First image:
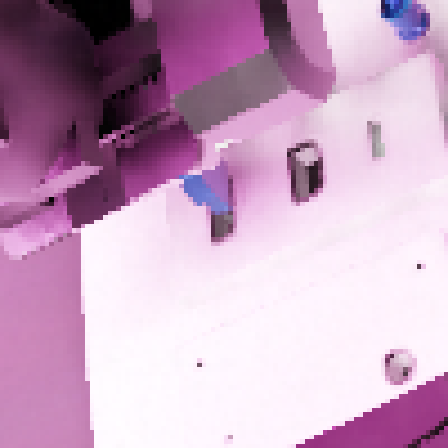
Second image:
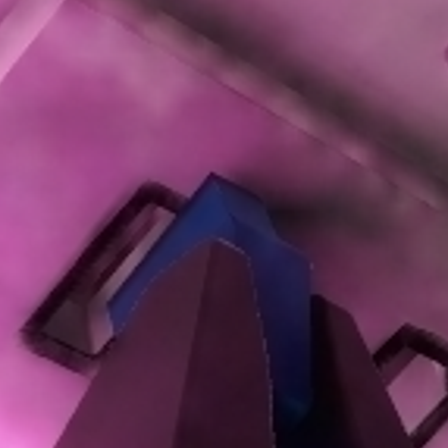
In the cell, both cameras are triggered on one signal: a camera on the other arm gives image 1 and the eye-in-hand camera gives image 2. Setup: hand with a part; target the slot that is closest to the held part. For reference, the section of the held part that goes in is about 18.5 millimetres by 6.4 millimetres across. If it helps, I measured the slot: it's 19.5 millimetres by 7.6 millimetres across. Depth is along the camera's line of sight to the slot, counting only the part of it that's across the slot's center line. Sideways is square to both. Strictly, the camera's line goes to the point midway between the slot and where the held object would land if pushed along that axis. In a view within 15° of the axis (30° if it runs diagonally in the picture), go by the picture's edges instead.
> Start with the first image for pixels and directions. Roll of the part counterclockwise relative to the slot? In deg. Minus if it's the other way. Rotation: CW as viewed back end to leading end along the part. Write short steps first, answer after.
Across its leading end, its midline runs from (216, 193) to (230, 185)
Matched to the slot, that would run from (216, 192) to (230, 186)
So it's rolled about 1° counterclockwise
Answer: 1

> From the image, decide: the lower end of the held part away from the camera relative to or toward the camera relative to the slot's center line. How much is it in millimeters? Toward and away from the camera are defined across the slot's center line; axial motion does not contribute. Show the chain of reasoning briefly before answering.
The first image: leading end at (223, 189), slot at (221, 211)
The second image: leading end at (183, 251), slot at (121, 283)
Let g be the gap along the axis, d the offset away from the first image's camera, and s the offset downward in the first image
s ≈ -6.4 mm
In the first image it looks 3.4 mm out along the axis: 0.72 g + 0.7 d + 0.01 s = 3.4
In the second image it looks -1.6 mm out along the axis: 0.63 g - 0.77 d - 0.09 s = -1.6
Solving: g = 1.1 mm, d = 3.8 mm
Answer: Away, 3.8 mm

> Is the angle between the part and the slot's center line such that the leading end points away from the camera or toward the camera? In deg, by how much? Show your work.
If it were straight, the part would be seen about 46° from end-on
It's seen about 48° from end-on
Its back end leans 48 - 46 = 2° away from the camera, so its leading end points toward the camera
Answer: Toward, 2 degrees
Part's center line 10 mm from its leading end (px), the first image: (206, 176)
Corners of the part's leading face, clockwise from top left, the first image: (214, 170), (228, 163), (232, 208), (218, 215)
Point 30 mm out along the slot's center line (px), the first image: (169, 172)
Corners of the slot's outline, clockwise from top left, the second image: (149, 200), (207, 231), (95, 362), (37, 333)
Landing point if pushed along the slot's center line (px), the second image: (181, 244)
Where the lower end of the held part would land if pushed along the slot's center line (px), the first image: (225, 190)

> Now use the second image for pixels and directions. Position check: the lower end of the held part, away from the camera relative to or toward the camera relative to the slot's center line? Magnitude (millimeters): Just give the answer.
Toward, 2.8 mm
